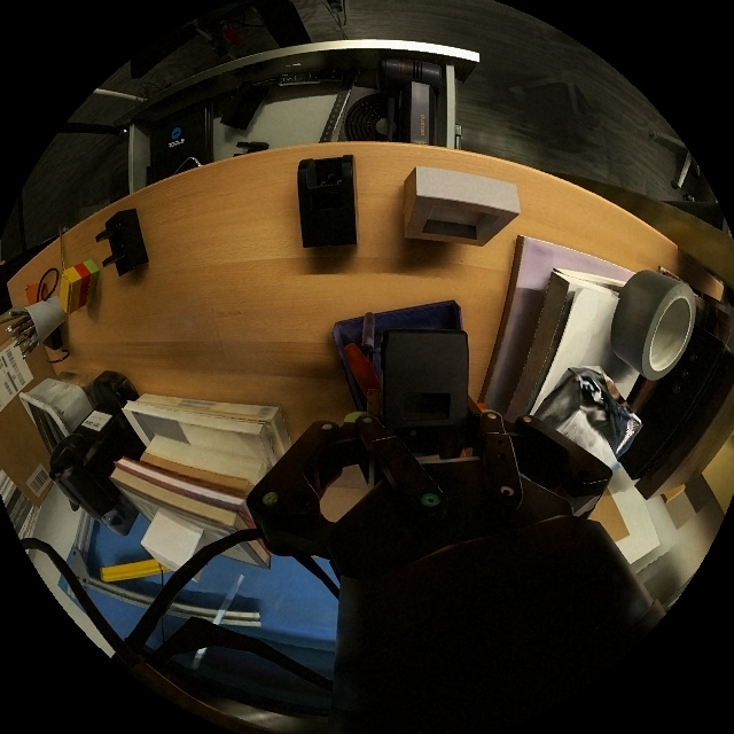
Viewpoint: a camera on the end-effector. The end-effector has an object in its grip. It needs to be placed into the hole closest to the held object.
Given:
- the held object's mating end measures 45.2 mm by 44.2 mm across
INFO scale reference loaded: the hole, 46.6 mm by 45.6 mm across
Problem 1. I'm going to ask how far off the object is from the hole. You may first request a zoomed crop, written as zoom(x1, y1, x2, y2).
zoom(200, 140, 610, 550)
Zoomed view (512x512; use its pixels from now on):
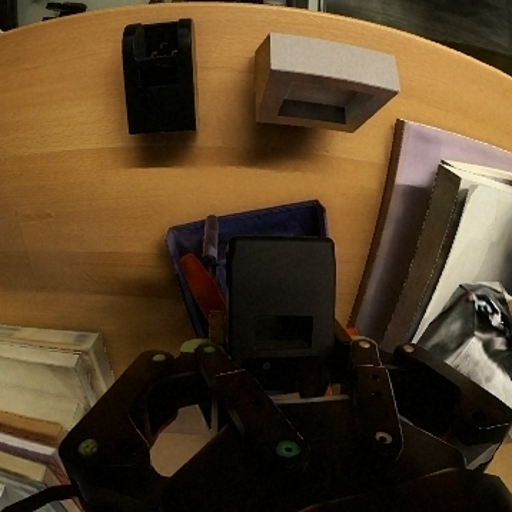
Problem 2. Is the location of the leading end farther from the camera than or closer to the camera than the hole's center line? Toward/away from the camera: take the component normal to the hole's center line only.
Closer
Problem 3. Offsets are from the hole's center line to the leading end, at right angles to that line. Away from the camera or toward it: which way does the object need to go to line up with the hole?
away
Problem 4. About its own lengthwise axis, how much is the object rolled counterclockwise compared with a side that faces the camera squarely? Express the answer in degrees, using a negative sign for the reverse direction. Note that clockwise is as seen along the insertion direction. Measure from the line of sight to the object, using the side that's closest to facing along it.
-10
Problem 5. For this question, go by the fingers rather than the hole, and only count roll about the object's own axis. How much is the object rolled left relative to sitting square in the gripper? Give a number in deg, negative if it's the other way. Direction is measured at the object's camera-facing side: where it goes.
1
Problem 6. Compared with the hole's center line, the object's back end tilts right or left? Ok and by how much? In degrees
3° right
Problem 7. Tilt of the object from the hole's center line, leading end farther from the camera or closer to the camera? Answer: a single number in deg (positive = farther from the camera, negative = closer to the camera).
1
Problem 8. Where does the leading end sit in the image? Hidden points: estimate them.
(274, 239)
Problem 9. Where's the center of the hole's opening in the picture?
(322, 105)
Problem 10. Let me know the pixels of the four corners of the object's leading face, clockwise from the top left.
(230, 234), (335, 236), (307, 244), (226, 243)
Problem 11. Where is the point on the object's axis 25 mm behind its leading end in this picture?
(274, 293)
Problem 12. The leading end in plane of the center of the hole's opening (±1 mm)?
No
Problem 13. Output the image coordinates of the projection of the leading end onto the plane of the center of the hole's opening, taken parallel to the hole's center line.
(276, 83)
